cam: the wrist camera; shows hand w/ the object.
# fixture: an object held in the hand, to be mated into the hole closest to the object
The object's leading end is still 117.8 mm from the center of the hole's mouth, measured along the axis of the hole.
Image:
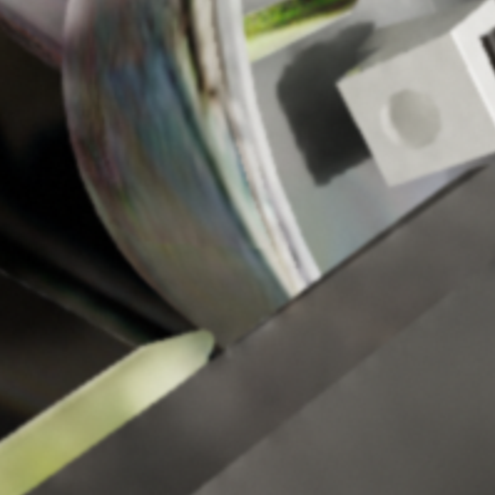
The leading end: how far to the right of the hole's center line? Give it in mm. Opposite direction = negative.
1.6

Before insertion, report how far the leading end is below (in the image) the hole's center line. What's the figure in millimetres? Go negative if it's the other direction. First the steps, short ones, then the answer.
Leading end at [206, 337], hole at [410, 120]
Gap along the axis ≈ 117.8 mm
Pushed straight in, it lands at [413, 133]
Its miss has a component of 12.4 px toward the bottom of the picture
Scale that way ≈ 3.16 px/mm
Offset = 12.4 / 3.16 = 3.9 mm
Answer: 3.9

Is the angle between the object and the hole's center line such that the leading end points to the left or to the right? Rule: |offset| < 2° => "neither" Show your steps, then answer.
Leading end at [206, 337]
30 mm back along its center line: [110, 422]
If it were straight, that would be at [118, 424]
The difference has a component of 9.8 px to the left
At about 5.07 px/mm, that's 9.8 / 5.07 = 1.9 mm
Its back end leans asin(1.9 / 30) = 4° that way, so its leading end points to the right
Answer: right
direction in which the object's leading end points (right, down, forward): [0.62, -0.40, 0.68]
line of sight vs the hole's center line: 28°
